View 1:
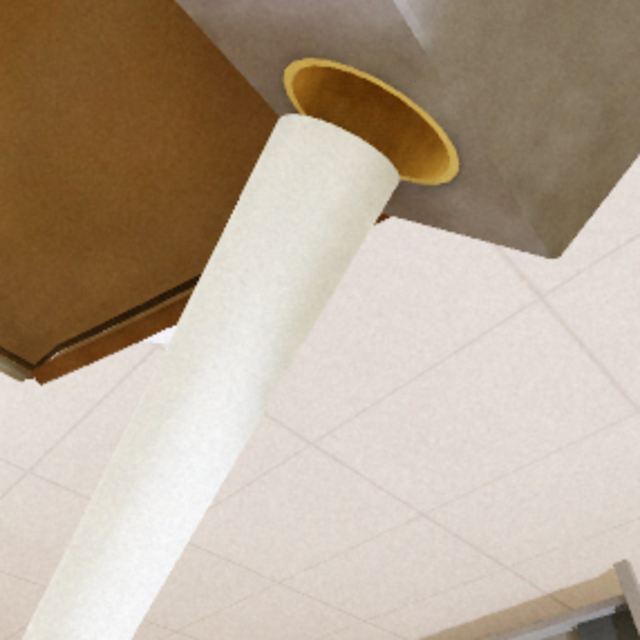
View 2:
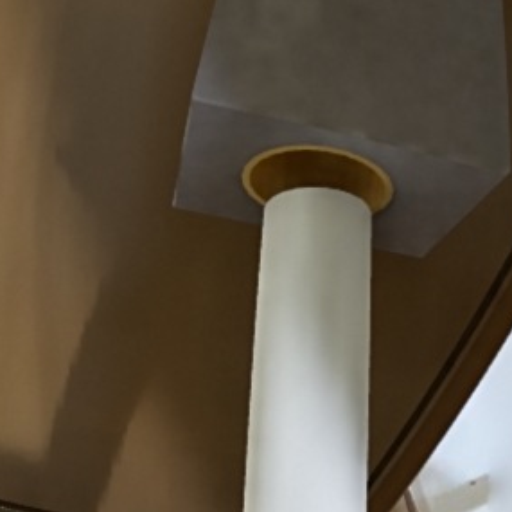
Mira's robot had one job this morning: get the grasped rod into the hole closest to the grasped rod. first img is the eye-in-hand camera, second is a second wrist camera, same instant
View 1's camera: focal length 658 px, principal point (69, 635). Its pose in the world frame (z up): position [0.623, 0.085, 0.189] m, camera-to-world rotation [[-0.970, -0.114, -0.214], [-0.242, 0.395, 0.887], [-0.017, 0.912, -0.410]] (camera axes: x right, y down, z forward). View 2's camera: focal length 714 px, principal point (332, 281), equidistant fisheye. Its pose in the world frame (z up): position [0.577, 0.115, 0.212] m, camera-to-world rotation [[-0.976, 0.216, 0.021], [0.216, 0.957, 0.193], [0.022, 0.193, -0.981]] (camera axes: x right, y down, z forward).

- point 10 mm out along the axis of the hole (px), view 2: (310, 244)
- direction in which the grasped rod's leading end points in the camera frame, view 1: [0.42, -0.79, -0.44]
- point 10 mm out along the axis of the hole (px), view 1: (316, 212)

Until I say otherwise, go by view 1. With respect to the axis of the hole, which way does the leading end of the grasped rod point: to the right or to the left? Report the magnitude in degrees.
left, 3°

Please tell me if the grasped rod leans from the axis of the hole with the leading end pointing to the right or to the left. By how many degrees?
left, 3°

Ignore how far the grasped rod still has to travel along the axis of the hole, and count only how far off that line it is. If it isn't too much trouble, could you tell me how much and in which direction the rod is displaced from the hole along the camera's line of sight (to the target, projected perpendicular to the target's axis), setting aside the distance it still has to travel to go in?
4 mm away from the camera

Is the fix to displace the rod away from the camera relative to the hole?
No
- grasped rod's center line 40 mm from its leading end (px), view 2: (306, 465)
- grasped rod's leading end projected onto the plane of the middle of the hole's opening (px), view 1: (351, 129)
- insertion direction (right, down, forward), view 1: [0.47, -0.77, -0.42]
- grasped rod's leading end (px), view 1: (337, 152)
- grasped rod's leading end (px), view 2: (317, 213)
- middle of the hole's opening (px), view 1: (368, 126)
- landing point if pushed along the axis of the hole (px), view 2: (319, 199)
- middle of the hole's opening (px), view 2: (317, 186)

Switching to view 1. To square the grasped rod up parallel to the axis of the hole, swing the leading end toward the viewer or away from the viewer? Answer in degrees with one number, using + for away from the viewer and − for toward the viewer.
1

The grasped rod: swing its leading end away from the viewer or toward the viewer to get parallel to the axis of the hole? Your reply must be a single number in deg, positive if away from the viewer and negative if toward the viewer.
1
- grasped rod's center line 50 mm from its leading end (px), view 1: (151, 498)

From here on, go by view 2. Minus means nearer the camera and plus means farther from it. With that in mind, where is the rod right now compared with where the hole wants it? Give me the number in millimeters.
+4 mm

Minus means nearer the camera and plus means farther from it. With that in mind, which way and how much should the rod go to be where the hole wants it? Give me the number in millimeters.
-4 mm
